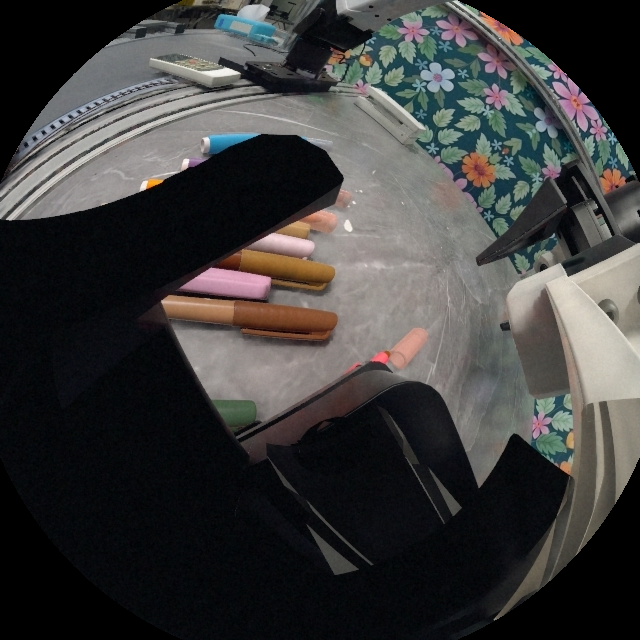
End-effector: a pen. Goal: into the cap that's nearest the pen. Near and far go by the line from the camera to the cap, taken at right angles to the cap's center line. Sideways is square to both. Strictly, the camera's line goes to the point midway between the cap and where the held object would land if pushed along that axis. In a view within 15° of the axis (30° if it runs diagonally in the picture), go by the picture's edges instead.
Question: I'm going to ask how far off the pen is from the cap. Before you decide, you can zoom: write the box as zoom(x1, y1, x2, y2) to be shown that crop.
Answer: zoom(350, 300, 450, 400)
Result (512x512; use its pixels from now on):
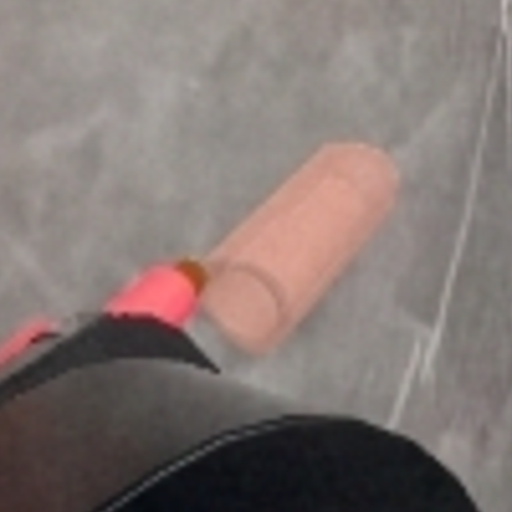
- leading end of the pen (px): x=202, y=266
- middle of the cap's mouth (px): x=242, y=304
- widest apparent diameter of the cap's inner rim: 78 px
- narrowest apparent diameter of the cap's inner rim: 54 px
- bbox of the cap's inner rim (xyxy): [209, 269, 276, 337]
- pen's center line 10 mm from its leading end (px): x=161, y=307
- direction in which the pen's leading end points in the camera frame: [0.68, -0.39, 0.62]
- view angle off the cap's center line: 47°
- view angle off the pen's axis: 43°
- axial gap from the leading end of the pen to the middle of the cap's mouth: 9.1 mm
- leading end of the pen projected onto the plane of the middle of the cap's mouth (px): x=240, y=230
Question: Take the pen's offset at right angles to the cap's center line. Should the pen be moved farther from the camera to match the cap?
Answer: Yes
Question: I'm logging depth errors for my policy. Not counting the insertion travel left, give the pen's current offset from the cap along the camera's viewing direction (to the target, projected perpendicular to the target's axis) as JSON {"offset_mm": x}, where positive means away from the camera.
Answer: {"offset_mm": -9.5}
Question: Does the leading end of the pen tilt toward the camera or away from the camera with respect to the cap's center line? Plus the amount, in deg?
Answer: away, 4°
